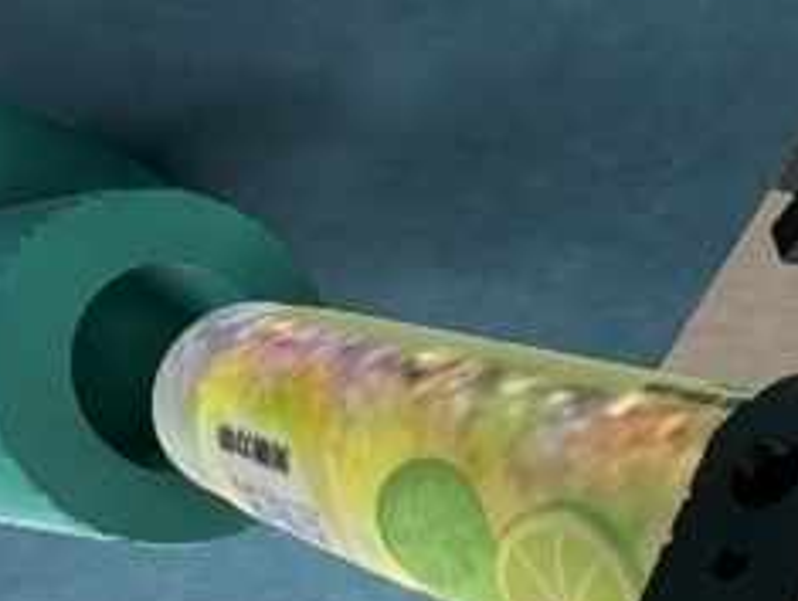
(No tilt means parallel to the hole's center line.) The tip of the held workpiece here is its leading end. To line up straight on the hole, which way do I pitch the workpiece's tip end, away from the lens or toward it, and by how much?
Toward the lens, 6°
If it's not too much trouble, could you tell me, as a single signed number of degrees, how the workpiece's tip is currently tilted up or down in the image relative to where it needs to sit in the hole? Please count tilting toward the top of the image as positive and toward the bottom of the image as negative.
+7°
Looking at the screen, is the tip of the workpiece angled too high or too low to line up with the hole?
Too high
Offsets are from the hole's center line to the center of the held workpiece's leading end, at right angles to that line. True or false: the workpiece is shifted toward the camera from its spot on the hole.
False
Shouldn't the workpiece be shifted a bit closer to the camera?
Yes
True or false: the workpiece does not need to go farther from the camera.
True
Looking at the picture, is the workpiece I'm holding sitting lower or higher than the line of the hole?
lower
